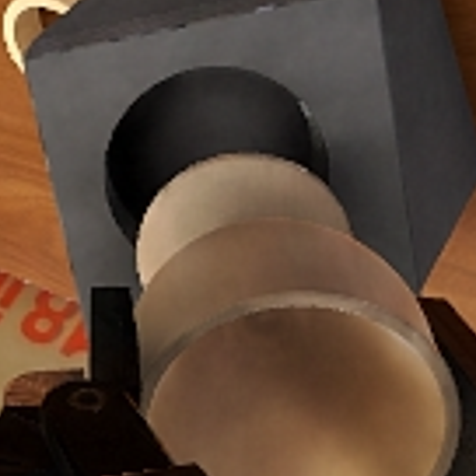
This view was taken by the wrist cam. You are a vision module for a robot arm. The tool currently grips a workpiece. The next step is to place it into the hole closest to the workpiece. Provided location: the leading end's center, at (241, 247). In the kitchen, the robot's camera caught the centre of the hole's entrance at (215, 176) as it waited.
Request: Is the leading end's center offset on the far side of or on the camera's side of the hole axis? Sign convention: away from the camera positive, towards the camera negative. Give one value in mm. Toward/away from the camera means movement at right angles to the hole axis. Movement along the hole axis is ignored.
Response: 13.9

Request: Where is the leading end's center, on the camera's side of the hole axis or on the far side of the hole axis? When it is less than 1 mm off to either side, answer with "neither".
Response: Far side

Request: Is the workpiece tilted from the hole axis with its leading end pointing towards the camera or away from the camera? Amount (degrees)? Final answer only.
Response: Towards, 7°

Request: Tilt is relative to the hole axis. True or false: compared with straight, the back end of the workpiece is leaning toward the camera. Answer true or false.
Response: false

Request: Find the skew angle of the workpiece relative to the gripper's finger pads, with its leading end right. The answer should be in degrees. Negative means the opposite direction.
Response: 0
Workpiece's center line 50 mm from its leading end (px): (284, 402)
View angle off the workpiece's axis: 28°
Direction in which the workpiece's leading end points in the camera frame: [0.05, -0.36, 0.93]
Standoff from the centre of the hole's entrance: 5.2 mm
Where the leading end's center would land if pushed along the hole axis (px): (238, 237)
